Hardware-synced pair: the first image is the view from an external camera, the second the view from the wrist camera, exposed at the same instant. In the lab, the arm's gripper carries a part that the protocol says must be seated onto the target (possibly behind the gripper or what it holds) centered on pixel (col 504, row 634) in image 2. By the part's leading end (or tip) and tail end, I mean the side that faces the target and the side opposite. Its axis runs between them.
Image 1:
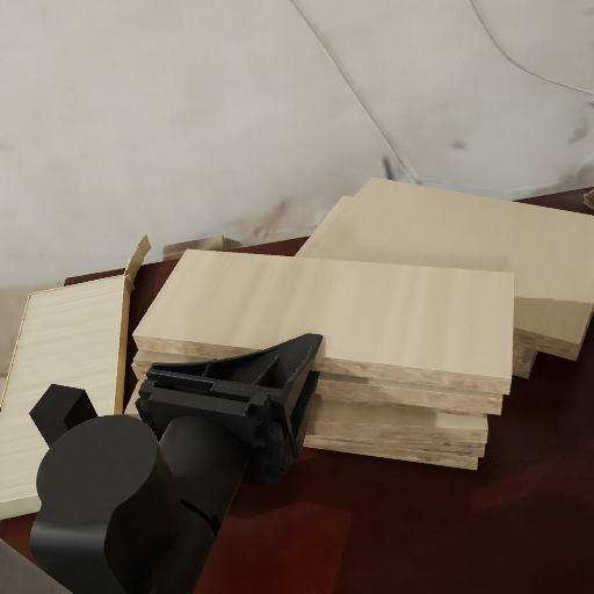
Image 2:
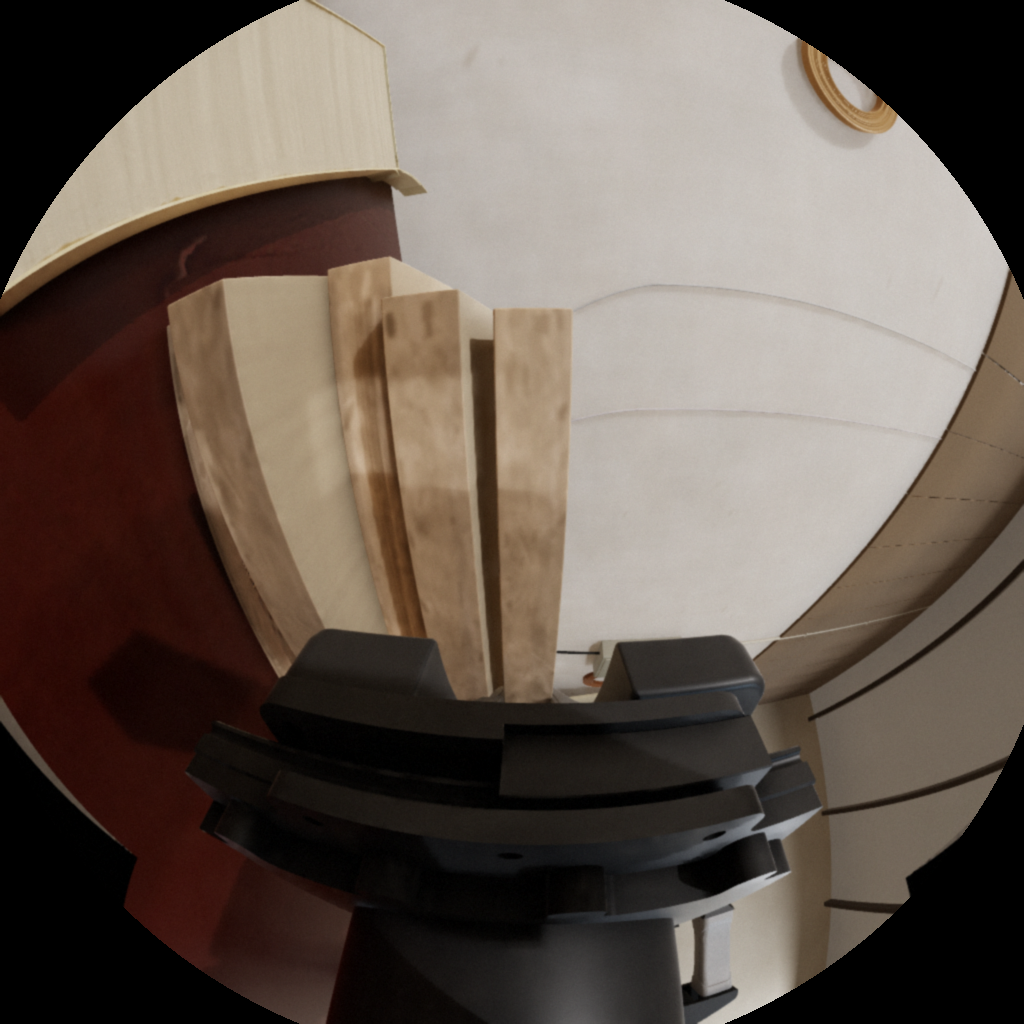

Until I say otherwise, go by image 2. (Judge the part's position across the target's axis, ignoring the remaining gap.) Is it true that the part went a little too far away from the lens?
Yes
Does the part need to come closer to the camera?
Yes.
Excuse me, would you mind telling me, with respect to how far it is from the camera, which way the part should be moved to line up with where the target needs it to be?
Nearer the camera
